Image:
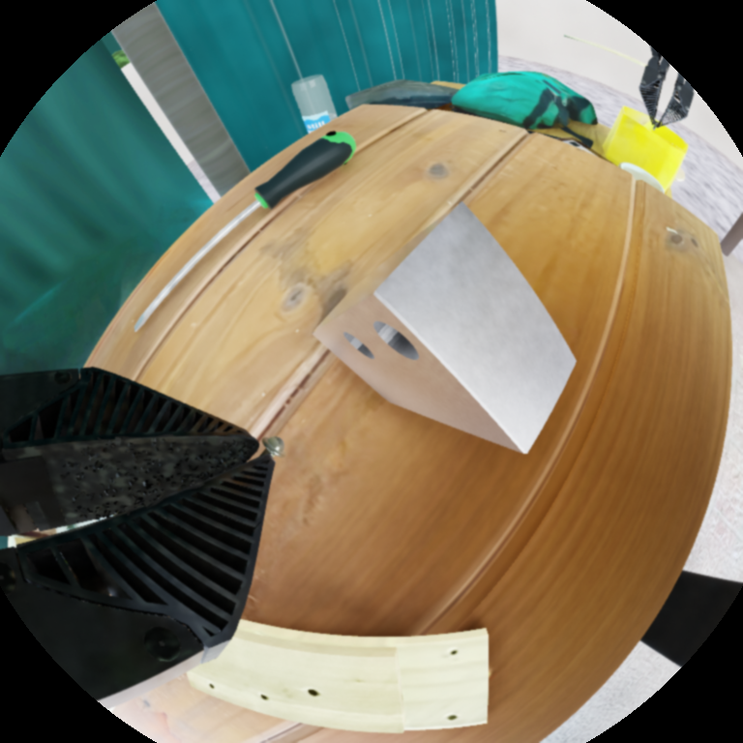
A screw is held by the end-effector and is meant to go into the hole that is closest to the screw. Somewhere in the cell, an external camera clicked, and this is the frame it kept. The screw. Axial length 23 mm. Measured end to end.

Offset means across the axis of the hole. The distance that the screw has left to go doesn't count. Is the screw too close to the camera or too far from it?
Too far

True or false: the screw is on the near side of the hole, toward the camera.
False
